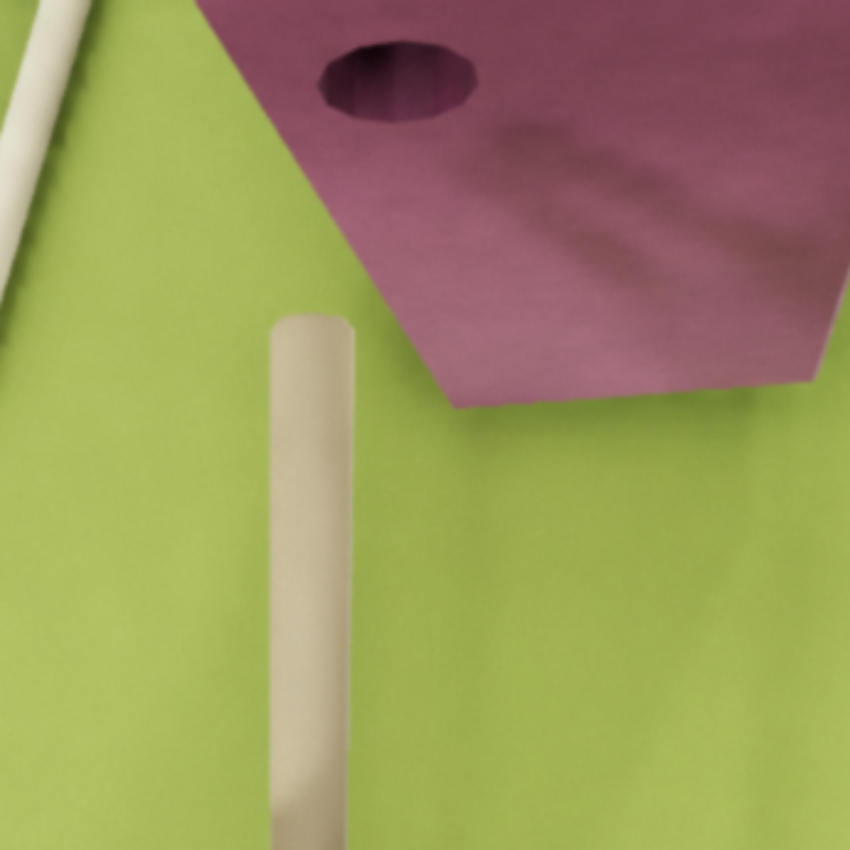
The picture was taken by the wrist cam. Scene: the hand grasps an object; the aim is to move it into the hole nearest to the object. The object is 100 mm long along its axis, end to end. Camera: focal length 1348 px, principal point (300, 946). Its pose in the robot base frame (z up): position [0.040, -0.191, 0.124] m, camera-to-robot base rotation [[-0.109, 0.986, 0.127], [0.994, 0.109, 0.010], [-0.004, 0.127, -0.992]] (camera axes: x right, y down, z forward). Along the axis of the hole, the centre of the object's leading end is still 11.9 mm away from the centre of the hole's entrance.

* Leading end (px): (312, 320)
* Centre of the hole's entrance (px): (397, 84)
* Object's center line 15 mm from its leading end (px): (310, 629)
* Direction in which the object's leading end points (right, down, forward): [0.01, -0.97, -0.25]
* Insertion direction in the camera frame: [0.00, -0.99, -0.13]
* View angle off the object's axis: 79.8 degrees
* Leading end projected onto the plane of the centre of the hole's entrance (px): (312, 63)
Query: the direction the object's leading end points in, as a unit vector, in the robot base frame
[-0.99, -0.10, 0.13]
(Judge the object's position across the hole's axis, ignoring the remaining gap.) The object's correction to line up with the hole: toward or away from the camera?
Away
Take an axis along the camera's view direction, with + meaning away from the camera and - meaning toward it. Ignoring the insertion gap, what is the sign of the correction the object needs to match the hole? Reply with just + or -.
+
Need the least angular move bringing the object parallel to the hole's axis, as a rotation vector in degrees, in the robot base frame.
[1, -7, 0]
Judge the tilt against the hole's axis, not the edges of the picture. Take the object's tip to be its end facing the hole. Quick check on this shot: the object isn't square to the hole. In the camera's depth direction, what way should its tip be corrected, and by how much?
Away from the camera, 7.4°
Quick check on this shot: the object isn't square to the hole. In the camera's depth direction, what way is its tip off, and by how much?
Toward the camera, 7.4°
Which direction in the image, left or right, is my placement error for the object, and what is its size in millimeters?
Left, 4.2 mm
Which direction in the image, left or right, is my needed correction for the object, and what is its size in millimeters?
Right, 4.2 mm
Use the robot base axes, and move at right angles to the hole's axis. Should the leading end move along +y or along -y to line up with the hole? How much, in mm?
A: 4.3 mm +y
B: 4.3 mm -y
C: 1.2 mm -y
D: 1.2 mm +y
A
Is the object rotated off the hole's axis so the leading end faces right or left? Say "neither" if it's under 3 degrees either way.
neither
